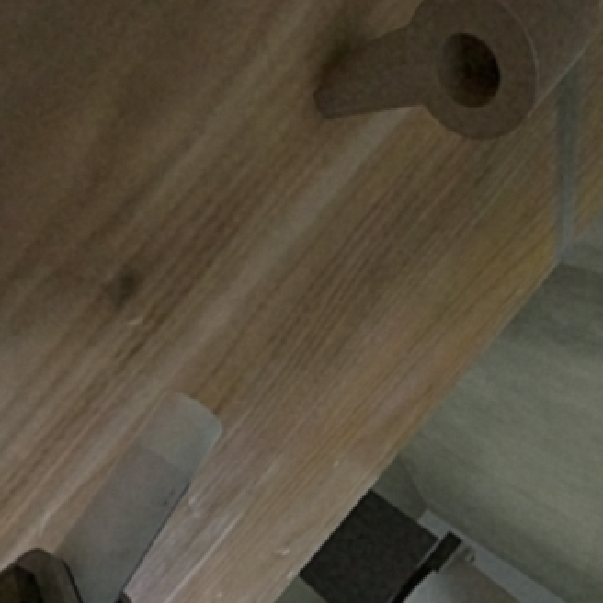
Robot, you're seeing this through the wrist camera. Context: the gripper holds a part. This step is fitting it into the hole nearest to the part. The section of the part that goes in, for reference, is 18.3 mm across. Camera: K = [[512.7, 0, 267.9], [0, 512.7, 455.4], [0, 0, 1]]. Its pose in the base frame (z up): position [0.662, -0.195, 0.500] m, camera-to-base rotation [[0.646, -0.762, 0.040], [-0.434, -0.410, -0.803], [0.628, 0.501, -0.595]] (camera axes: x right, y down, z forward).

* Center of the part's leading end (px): [193, 412]
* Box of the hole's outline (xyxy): [435, 33, 500, 108]
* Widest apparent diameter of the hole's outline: 78 px
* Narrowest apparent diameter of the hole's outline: 61 px
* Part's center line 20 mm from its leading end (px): [152, 475]
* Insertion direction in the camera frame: [0.65, -0.76, 0.04]
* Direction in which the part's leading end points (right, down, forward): [0.48, -0.82, 0.32]
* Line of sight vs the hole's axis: 49°
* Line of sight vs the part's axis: 71°
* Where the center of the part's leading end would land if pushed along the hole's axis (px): [480, 78]

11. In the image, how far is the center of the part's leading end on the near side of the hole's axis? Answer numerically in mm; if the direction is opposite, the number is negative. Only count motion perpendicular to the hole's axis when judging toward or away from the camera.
+2.3

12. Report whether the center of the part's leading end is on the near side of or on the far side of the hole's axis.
Near side

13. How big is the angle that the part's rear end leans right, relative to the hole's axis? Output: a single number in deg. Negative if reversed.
+6

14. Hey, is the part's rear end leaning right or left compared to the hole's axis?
Right

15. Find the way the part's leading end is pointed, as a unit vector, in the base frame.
[0.94, -0.13, -0.30]

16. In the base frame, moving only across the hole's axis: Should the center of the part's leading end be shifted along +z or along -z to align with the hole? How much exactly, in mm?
-z, 4.4 mm

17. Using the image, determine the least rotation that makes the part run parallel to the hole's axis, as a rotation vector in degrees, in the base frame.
[0, -18, 8]

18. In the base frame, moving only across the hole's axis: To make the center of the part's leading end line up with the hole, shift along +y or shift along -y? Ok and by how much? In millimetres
+y, 1.3 mm

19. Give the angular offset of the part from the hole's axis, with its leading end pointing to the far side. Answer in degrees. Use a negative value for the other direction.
+18

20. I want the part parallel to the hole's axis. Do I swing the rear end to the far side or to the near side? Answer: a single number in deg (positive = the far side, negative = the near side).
+18
